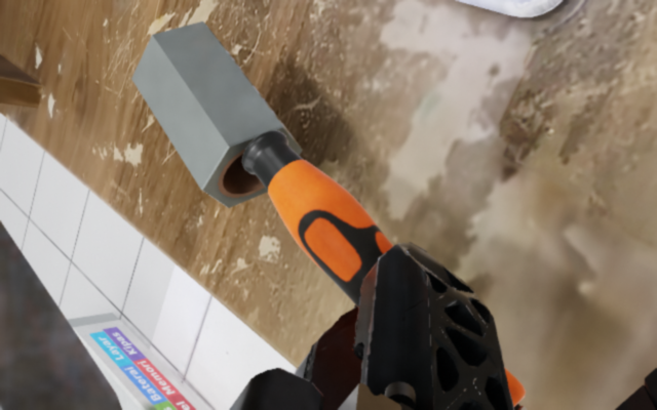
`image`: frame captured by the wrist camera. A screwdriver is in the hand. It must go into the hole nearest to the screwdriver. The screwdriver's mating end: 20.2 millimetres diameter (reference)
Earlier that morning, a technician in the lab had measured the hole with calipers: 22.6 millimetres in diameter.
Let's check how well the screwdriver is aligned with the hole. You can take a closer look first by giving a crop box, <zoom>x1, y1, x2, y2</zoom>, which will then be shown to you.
<zoom>150, 20, 440, 310</zoom>
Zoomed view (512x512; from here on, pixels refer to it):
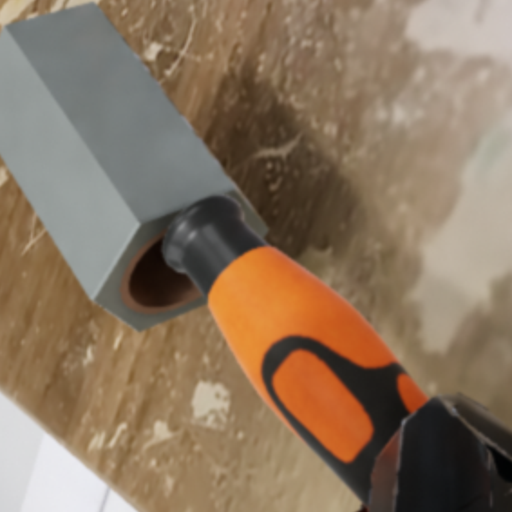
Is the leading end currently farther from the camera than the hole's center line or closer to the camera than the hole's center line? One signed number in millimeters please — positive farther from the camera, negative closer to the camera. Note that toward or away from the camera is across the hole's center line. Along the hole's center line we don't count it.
-13.1
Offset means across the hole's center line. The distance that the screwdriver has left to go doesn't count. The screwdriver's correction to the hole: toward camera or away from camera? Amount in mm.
Away from camera, 13.1 mm.
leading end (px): (195, 225)
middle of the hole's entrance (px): (184, 264)
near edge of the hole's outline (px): (163, 236)
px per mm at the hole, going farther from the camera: 2.9
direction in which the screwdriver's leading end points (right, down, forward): [-0.61, -0.68, 0.40]
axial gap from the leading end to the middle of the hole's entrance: 3.0 mm
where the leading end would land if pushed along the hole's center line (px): (186, 212)
